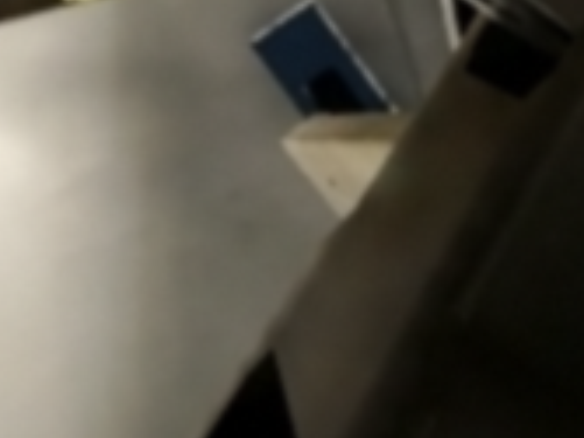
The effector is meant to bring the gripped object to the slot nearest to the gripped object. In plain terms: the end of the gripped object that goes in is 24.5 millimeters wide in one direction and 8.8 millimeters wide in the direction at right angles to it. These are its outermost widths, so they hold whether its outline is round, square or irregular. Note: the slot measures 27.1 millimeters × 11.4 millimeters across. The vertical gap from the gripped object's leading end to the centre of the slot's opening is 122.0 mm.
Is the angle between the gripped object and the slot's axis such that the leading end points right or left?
Left

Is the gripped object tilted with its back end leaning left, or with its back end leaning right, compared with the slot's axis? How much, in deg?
13° right

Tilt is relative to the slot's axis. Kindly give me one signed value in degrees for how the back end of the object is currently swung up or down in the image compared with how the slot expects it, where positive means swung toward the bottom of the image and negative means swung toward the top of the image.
-8°

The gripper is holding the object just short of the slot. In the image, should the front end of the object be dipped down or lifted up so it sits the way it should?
up

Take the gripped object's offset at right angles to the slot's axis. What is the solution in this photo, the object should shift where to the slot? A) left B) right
B

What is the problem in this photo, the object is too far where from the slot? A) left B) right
A

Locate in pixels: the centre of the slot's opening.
[343, 111]

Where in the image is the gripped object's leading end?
[326, 169]

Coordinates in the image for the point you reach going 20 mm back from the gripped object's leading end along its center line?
[350, 169]

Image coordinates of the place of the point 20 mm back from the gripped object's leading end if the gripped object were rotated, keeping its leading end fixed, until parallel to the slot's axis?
[327, 183]

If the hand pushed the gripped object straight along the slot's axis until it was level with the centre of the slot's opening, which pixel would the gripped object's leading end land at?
[324, 108]
